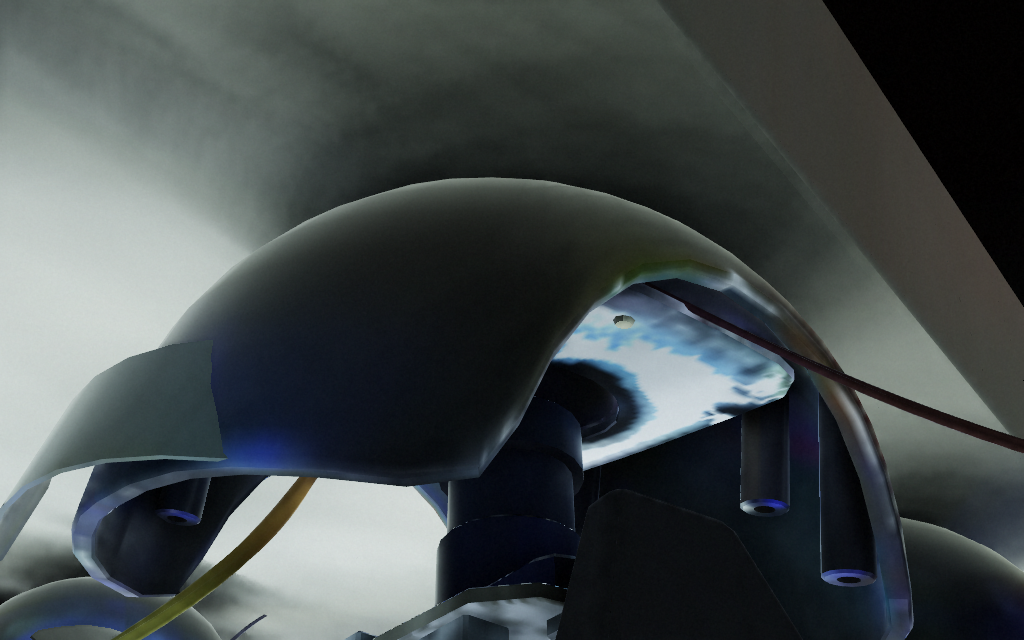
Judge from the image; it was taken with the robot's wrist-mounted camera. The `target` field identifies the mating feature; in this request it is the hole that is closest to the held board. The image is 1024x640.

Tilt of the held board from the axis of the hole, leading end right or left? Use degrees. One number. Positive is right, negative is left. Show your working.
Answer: Leading end at (510, 431)
20 mm back along its center line: (511, 593)
If it were straight, that would be at (490, 605)
The difference has a component of 19.7 px right
At about 9.54 px/mm, that's 19.7 / 9.54 = 2.1 mm
Its rear end leans asin(2.1 / 20) = 6° that way, so its leading end points left
Final answer: -6

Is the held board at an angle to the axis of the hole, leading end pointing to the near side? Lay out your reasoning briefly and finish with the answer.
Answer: If it were straight, the held board would be seen about 68° from end-on
It's seen about 57° from end-on
Its rear end leans 68 - 57 = 11° to the near side, so its leading end points to the far side
Final answer: No

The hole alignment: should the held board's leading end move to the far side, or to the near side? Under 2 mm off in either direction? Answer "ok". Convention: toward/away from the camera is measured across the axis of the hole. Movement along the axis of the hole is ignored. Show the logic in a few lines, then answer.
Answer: Leading end at (510, 431), hole at (515, 404)
Gap along the axis ≈ 3.3 mm
Pushed straight in, it lands at (513, 404)
Its miss has a component of 0.4 px to the far side
Scale that way ≈ 3.43 px/mm
Offset = 0.4 / 3.43 = 0.1 mm
Final answer: ok

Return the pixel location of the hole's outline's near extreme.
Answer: (520, 360)

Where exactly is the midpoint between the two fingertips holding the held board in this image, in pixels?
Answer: (484, 616)

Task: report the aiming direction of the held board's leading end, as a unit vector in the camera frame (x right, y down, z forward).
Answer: [-0.01, -0.78, 0.63]

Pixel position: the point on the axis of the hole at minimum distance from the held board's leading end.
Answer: (512, 431)
